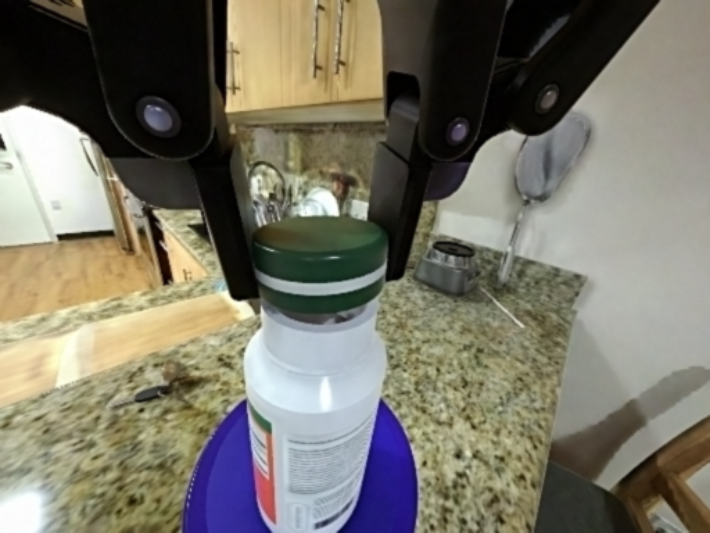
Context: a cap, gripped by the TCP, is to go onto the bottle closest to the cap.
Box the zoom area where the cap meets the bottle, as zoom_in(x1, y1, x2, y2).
zoom_in(230, 170, 460, 400)
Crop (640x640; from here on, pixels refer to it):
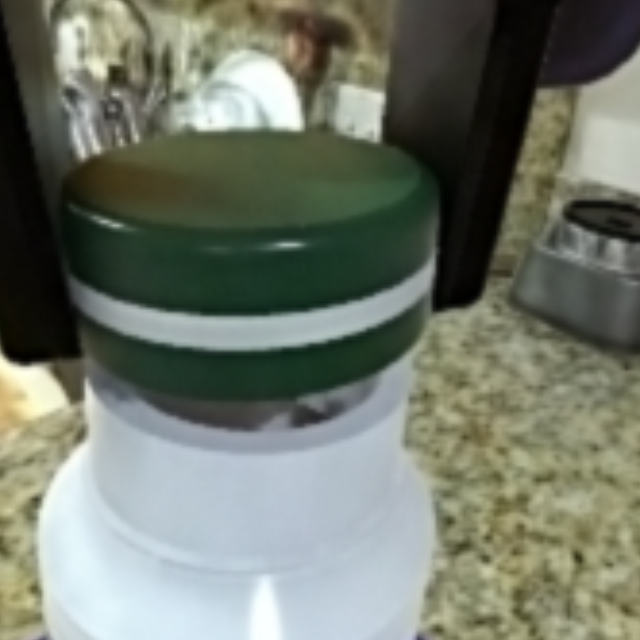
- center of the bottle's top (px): (254, 349)
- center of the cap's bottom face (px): (257, 299)
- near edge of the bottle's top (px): (248, 455)
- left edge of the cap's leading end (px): (79, 302)
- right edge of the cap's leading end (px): (426, 295)
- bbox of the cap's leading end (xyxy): [74, 234, 429, 401]
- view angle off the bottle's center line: 59°
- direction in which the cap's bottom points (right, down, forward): [-0.02, 0.91, 0.42]
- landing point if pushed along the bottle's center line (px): (253, 357)
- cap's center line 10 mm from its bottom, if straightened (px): (262, 214)
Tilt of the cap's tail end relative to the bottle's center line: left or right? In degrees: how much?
5° left
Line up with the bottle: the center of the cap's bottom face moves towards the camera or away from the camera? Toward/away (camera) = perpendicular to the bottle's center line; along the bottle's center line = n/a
away
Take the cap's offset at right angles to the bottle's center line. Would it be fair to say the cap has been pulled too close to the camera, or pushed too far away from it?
pulled
